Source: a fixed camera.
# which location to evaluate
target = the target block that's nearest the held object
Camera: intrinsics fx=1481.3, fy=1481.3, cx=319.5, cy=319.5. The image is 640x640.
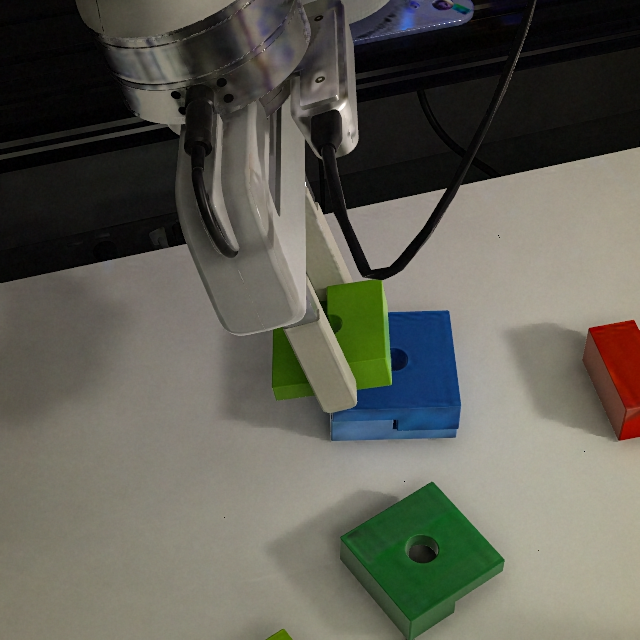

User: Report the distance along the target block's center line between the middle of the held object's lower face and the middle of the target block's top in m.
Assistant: 0.0339 m
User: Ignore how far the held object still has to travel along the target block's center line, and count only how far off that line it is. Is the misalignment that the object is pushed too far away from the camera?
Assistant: No
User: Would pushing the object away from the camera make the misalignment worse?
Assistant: No
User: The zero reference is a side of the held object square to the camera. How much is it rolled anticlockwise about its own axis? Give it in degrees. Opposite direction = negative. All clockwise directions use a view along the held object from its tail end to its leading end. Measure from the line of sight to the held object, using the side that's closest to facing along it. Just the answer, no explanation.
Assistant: -9.5
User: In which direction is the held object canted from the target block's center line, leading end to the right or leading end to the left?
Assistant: right
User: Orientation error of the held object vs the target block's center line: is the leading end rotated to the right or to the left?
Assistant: right
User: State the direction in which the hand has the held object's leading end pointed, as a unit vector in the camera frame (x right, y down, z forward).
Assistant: [0.19, 0.71, 0.68]
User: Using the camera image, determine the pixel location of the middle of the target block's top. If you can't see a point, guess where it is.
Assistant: (392, 358)
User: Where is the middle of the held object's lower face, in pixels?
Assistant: (332, 352)
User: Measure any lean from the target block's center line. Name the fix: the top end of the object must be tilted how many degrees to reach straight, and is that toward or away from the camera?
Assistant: 4.8 degrees toward the camera
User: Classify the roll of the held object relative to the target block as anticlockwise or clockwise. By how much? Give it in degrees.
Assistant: clockwise, 1.2 degrees
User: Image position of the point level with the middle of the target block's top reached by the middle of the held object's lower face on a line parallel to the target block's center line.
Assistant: (332, 392)
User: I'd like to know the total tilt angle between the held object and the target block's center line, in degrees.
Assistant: 11.7 degrees
